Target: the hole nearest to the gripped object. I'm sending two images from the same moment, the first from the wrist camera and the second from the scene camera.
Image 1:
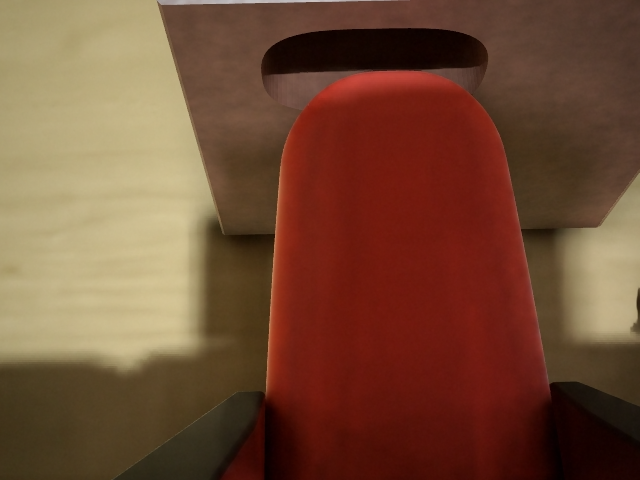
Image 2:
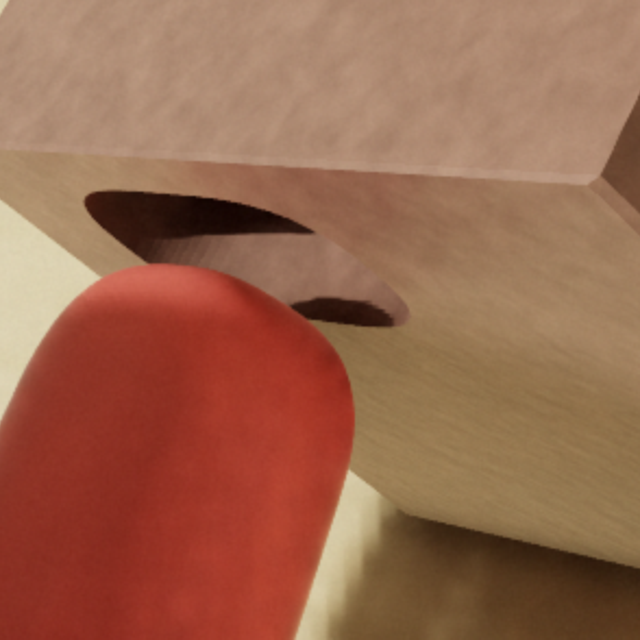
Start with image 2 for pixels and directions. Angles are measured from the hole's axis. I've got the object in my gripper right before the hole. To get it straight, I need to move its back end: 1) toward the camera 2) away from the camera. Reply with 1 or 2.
1
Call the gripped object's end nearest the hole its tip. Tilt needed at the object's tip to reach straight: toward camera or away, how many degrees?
Away, 4.0°
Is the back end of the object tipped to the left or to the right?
right
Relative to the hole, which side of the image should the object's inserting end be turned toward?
Right
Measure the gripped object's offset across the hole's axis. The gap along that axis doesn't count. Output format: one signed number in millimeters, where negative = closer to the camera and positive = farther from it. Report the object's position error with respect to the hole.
-1.9
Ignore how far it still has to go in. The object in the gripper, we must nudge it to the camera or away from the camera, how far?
Away from the camera, 1.9 mm.
